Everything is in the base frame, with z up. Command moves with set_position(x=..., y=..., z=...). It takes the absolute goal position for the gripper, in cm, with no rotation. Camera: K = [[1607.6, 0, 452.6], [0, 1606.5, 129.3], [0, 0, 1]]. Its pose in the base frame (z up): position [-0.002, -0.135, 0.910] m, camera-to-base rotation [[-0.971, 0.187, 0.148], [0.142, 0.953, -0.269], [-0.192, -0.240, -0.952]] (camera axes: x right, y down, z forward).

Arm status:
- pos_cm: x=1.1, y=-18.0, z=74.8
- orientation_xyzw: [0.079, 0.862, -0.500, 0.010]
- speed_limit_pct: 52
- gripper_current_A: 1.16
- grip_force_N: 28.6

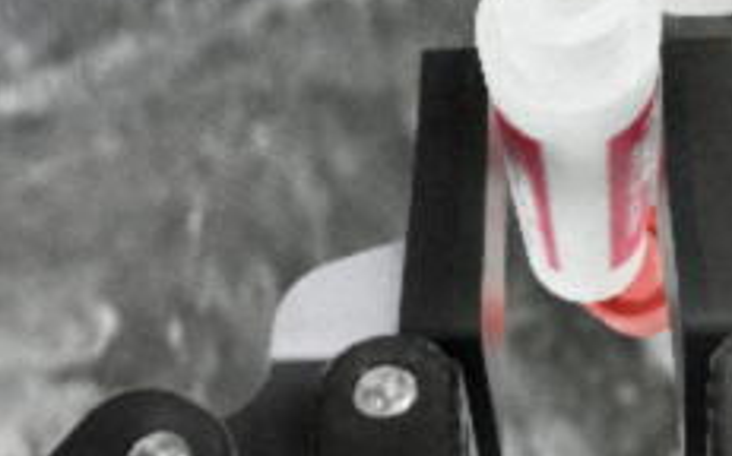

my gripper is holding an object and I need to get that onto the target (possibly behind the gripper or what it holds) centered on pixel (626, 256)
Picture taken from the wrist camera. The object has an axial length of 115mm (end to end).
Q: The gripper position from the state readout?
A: x=1.1, y=-18.0, z=74.8
